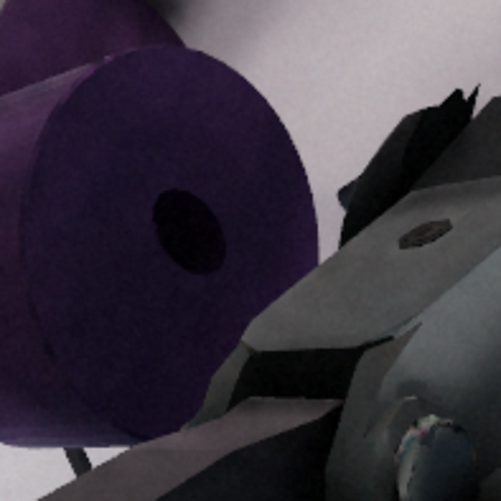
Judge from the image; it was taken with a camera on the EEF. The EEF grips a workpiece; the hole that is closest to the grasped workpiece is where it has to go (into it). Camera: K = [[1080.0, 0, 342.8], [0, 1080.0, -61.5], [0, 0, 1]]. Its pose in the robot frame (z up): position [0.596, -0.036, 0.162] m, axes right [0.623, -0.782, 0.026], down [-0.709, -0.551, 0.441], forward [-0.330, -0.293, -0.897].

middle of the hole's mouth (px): x=190, y=232
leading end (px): x=348, y=202
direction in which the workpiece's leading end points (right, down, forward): [-0.70, 0.28, 0.66]
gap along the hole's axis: 22.0 mm
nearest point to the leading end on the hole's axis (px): x=303, y=209
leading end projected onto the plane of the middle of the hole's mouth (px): x=236, y=224

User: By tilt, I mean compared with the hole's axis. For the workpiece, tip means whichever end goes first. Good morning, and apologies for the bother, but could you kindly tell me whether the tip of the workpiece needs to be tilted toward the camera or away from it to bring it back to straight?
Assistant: Toward

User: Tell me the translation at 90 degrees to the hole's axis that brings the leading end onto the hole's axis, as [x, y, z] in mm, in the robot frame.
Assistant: [-0.8, 7.1, 5.8]

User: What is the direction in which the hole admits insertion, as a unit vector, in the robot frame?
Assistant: [-0.87, 0.25, -0.42]

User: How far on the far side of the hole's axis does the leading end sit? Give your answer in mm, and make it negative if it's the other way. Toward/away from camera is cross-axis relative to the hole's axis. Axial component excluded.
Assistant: 9.2

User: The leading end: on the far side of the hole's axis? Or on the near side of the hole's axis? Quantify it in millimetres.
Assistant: far side, 9.2 mm

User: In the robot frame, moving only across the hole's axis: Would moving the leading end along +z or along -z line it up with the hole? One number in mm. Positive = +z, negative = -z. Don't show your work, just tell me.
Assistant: 5.8
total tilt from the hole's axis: 5°
